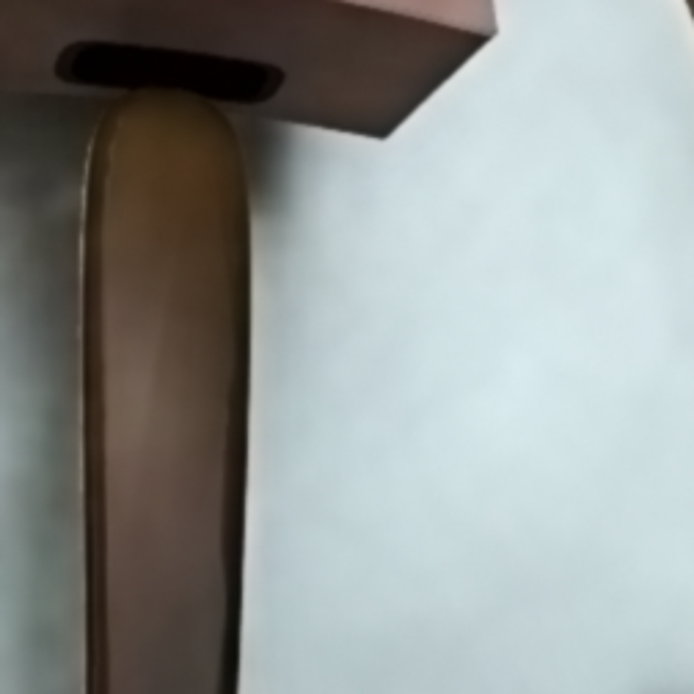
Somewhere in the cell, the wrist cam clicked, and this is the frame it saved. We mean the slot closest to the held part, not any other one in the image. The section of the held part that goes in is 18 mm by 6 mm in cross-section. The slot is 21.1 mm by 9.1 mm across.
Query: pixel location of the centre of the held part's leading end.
[169, 93]
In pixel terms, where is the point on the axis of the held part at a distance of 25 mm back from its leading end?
[164, 275]
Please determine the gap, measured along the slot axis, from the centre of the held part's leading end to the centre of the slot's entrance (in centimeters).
0.10
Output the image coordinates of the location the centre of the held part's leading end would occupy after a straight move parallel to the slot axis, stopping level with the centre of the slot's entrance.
[169, 86]
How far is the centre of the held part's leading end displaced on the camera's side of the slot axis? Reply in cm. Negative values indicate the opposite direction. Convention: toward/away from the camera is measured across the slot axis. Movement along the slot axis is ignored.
-0.35
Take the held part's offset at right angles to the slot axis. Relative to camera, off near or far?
Far
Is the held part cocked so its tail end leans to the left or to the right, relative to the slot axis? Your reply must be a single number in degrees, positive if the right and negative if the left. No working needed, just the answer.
-4
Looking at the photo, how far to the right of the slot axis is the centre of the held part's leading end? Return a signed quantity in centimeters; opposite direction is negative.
-0.02
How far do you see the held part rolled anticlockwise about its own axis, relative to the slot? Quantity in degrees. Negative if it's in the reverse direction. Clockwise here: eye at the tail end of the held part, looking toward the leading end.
2
